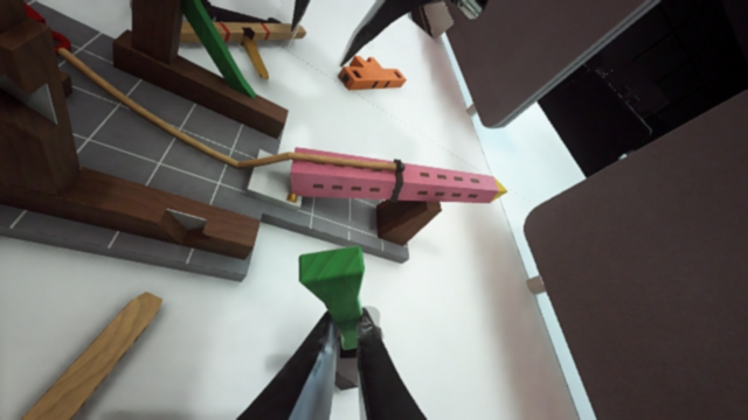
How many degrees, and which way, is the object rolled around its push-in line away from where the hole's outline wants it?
7° counterclockwise.

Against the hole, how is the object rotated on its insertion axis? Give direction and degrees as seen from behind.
Anticlockwise 7°

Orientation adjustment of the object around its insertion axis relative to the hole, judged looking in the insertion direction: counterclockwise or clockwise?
clockwise

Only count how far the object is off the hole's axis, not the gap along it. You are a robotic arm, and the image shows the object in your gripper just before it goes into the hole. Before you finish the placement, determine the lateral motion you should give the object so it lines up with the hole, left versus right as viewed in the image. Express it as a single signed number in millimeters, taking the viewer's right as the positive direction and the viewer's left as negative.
-2.0 mm

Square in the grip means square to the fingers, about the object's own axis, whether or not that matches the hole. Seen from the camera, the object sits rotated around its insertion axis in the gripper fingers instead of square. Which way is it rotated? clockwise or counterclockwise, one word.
counterclockwise

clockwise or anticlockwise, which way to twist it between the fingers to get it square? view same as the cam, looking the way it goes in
clockwise

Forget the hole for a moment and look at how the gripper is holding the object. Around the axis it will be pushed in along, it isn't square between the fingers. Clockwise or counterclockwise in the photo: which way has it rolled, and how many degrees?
counterclockwise, 7 degrees

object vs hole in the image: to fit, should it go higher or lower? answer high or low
low

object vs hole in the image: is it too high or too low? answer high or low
high

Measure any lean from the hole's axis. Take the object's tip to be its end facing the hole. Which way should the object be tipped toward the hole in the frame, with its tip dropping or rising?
rising

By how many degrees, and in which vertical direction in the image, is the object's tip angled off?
2° down

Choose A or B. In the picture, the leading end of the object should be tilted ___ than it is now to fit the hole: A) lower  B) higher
B
